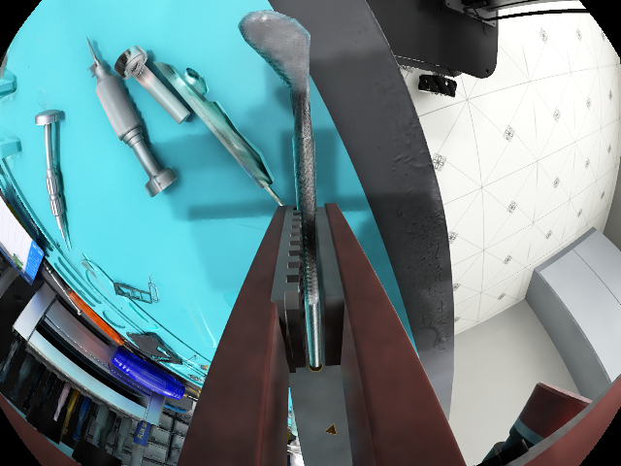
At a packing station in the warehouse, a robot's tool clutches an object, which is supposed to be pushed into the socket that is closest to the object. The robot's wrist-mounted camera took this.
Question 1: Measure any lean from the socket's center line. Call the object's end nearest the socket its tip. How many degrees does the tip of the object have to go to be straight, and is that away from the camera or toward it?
4.0°, away from the camera
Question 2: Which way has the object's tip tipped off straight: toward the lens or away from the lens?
Toward the lens, by 4.0°.
